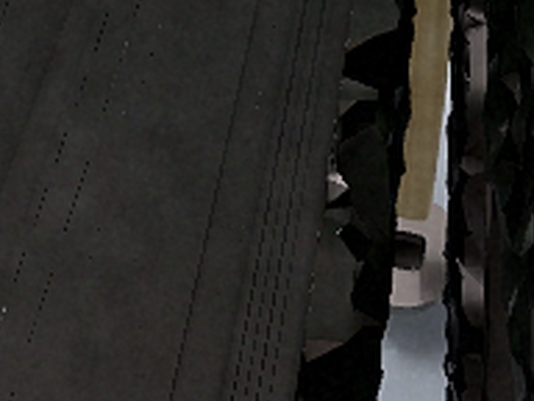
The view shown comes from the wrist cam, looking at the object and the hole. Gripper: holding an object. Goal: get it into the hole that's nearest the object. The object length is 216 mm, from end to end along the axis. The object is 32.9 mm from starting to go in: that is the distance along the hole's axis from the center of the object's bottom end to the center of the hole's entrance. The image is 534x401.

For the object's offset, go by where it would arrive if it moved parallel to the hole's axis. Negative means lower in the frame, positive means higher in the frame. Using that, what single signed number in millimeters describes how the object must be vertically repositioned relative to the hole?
-5.8 mm
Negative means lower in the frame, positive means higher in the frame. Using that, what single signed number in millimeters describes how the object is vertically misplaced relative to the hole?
+5.8 mm
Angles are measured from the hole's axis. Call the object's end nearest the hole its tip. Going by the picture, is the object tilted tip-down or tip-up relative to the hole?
tip-down
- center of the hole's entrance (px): (406, 250)
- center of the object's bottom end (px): (413, 202)
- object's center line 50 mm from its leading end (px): (418, 120)
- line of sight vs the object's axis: 14.3 degrees
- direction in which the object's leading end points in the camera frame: [0.02, 0.31, 0.95]
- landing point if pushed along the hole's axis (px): (409, 222)
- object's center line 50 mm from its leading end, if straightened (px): (421, 160)
